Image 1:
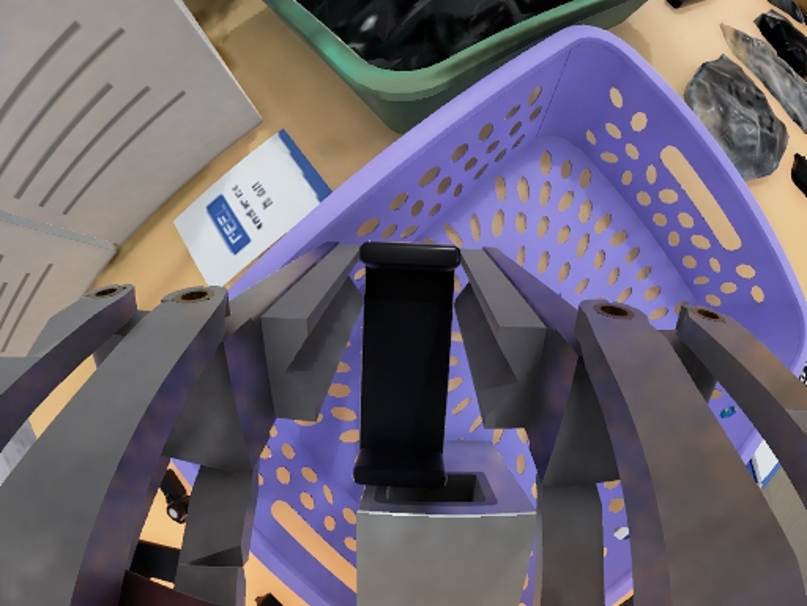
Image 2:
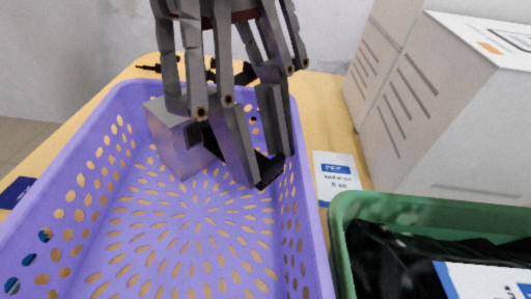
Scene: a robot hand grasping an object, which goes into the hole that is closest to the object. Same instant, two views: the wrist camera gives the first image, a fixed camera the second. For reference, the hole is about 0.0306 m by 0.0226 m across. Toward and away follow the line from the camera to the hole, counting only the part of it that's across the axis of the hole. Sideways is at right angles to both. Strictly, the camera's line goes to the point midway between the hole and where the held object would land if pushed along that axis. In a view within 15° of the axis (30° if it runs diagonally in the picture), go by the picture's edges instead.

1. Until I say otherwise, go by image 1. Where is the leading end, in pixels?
(399, 473)
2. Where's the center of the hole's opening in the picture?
(434, 486)
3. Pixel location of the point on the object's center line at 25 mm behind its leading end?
(403, 405)
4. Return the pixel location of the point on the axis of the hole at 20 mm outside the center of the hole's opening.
(438, 429)
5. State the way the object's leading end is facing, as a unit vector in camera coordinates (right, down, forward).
[-0.05, 1.00, 0.03]
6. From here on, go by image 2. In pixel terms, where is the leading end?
(214, 131)
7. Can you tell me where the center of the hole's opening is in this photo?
(202, 130)
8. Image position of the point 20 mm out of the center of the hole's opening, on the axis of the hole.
(216, 142)
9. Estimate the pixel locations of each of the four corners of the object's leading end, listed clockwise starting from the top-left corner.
(199, 128), (225, 115), (226, 133), (202, 147)
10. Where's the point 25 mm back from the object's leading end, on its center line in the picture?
(231, 143)
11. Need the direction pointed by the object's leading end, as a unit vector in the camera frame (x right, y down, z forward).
[-0.73, -0.48, 0.48]
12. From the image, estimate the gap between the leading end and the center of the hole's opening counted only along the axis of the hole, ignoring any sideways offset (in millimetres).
1.4
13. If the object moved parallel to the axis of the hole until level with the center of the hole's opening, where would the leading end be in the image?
(213, 130)
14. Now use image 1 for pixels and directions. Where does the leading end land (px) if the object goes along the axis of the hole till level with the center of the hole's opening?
(399, 477)
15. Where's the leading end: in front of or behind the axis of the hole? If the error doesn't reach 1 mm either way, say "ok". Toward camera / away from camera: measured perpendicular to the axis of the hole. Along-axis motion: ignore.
behind
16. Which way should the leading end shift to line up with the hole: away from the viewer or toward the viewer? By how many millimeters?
6.2 mm toward
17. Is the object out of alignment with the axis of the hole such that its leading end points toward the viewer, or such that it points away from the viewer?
away
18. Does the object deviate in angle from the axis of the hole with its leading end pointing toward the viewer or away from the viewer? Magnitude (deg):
5° away
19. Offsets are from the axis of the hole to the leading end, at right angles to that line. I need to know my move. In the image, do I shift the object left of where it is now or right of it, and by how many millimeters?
Right of it, 11.8 mm
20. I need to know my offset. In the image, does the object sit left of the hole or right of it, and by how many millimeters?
Left of it, 11.8 mm
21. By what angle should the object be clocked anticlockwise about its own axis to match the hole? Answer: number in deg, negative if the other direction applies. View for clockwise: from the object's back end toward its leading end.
-1
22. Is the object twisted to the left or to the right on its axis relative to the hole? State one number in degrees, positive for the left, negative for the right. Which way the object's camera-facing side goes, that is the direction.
-1
